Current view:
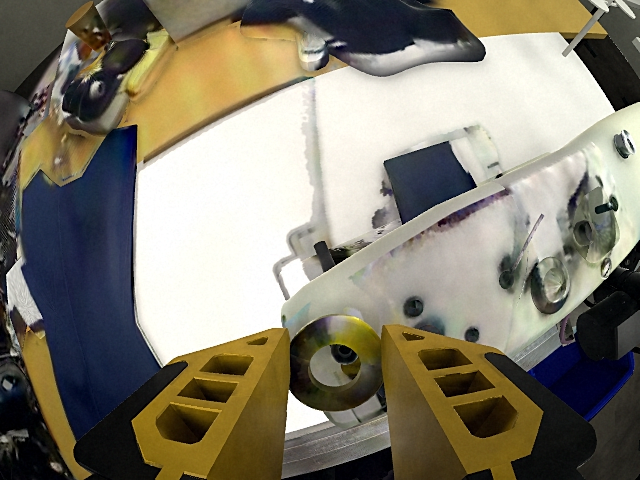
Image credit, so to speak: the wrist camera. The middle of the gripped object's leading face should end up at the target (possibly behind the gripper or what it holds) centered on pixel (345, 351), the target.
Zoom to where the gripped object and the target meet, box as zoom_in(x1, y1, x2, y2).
zoom_in(270, 280, 420, 430)
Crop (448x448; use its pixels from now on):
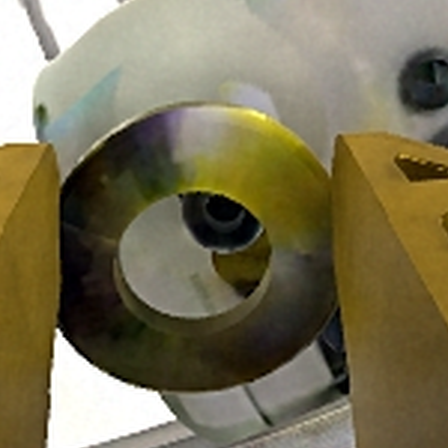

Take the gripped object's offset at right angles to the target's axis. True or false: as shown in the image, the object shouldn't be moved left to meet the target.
True

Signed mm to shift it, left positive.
-4.2 mm

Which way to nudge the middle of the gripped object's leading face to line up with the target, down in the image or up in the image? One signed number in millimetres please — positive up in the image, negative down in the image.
+1.6

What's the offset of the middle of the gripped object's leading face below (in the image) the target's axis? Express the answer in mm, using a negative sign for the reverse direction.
+1.6
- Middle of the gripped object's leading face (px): (191, 248)
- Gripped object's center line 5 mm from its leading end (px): (191, 264)
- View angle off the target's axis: 14 deg

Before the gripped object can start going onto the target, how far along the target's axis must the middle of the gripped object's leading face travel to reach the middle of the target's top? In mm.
Unclear when looking along the axis: roughly 9 to 22 mm. A look from the side would settle it.
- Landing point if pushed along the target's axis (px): (193, 224)
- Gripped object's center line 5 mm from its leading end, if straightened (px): (190, 260)
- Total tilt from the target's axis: 5 deg
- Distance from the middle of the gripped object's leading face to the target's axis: 4.5 mm
